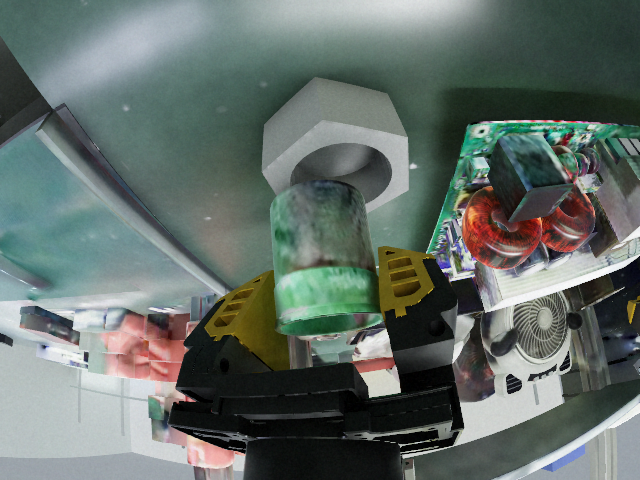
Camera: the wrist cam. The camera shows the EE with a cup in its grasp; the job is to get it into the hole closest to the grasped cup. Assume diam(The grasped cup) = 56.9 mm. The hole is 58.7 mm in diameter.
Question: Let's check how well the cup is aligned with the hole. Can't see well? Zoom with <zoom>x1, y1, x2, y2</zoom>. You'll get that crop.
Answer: <zoom>190, 100, 490, 400</zoom>
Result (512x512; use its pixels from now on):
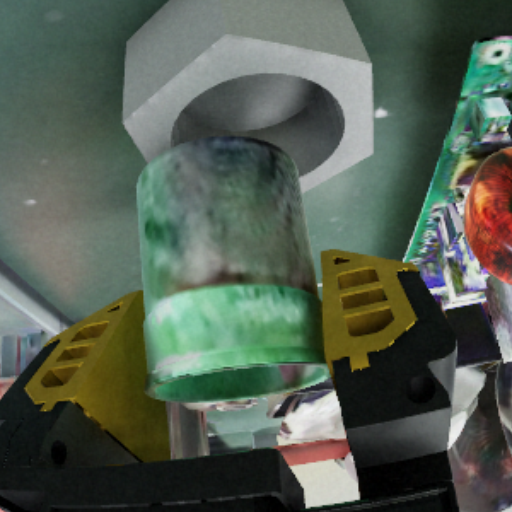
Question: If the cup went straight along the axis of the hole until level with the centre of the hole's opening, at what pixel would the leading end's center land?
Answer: (216, 172)
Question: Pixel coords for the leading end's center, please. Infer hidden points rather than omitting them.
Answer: (217, 184)
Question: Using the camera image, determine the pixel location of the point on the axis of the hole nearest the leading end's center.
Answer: (261, 151)
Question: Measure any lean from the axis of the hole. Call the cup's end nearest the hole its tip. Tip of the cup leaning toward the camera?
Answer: Yes
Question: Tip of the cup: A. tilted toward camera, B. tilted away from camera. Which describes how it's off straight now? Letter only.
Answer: A
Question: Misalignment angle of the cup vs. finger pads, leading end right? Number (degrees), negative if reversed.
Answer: 0
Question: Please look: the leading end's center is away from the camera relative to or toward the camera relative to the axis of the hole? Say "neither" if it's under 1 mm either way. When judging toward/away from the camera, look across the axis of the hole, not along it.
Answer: away
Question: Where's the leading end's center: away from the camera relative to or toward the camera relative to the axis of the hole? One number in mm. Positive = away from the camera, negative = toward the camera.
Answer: 15
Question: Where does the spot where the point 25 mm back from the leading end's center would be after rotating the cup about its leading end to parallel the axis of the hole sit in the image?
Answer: (224, 246)
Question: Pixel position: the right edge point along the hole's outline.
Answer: (345, 128)
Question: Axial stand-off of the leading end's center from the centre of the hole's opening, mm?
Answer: 5 mm
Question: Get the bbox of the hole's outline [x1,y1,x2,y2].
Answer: [170, 73, 344, 189]
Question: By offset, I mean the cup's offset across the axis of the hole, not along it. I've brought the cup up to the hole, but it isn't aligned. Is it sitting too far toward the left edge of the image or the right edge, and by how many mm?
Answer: The left edge, 16 mm
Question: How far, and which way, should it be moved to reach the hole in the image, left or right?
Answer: 16 mm right
